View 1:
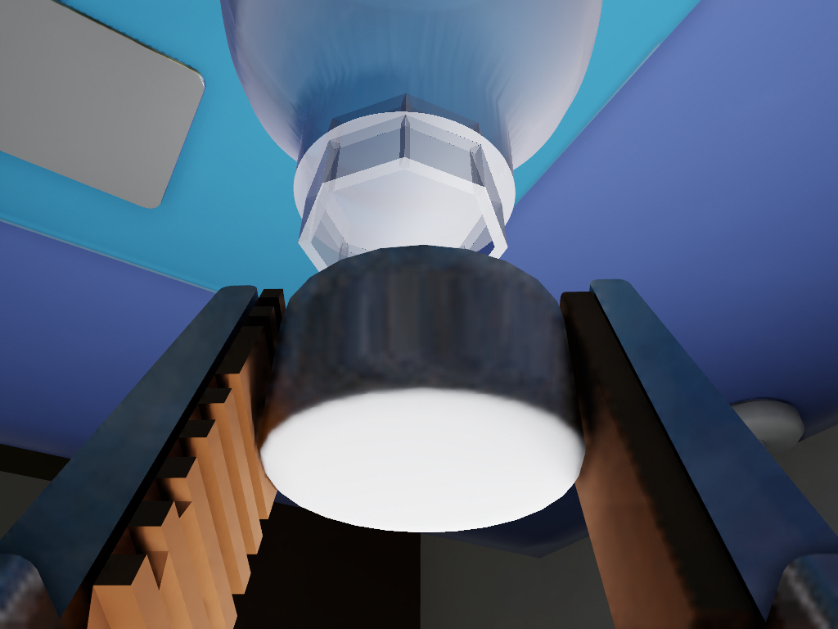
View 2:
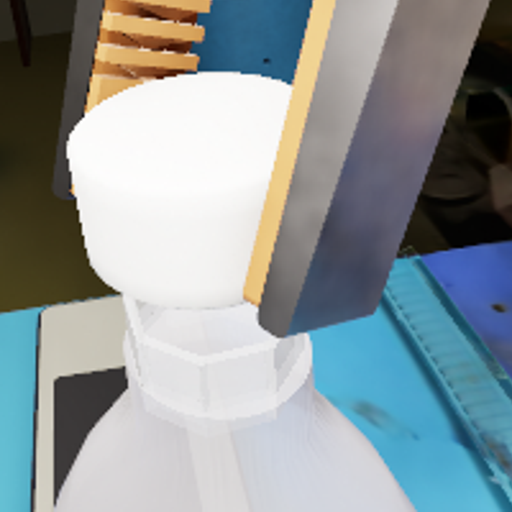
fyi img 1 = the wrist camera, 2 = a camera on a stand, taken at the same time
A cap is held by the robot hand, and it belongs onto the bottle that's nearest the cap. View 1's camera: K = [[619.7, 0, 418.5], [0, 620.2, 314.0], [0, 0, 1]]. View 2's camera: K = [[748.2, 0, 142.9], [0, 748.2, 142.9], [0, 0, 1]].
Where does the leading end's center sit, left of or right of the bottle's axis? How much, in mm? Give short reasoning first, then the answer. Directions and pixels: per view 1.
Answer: Leading end at [422, 337], bottle at [403, 245]
Gap along the axis ≈ 12.4 mm
Pushed straight on, it lands at [423, 255]
Its miss has a component of 19.5 px right
Scale that way ≈ 8.39 px/mm
Offset = 19.5 / 8.39 = 2.3 mm
Answer: 2.3 mm right
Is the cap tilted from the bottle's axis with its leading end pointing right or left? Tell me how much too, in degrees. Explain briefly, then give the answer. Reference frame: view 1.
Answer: Leading end at [422, 337]
10 mm back along its center line: [422, 420]
If it were straight, that would be at [422, 419]
The difference has a component of 0.8 px left
At about 10.27 px/mm, that's 0.8 / 10.27 = 0.1 mm
Its tail end leans asin(0.1 / 10) = 1° that way, so its leading end points right
Answer: 1° right
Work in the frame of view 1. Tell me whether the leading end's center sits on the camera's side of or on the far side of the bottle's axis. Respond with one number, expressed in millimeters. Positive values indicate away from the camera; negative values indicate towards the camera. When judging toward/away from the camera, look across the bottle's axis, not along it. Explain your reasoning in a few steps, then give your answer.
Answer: View 1: leading end at [422, 337], bottle at [403, 245]
View 2: leading end at [206, 235], bottle at [211, 298]
Let g be the gap along the axis, d the offset away from view 1's camera, and s the offset to the right in view 1
s ≈ 2.3 mm
In view 1 it looks 9.8 mm out along the axis: 0.7 g + 0.71 d - 0.02 s = 9.8
In view 2 it looks 7.7 mm out along the axis: 0.77 g - 0.38 d - 0.52 s = 7.7
Solving: g = 12.4 mm, d = 1.7 mm
Answer: +1.7
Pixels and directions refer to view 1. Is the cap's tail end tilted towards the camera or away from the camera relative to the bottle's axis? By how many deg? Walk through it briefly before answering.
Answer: If it were straight, the cap would be seen about 53° from end-on
It's seen about 53° from end-on
Its tail end leans 53 - 53 = 0°
Answer: 0°
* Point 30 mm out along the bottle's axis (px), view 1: [396, 486]
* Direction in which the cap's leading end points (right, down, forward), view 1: [0.01, -0.78, 0.63]
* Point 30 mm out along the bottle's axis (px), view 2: [192, 98]
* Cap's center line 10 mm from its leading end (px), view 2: [199, 166]
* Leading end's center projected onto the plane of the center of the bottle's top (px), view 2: [213, 312]
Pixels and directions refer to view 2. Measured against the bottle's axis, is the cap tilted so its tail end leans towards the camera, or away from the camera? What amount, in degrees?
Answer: 0°
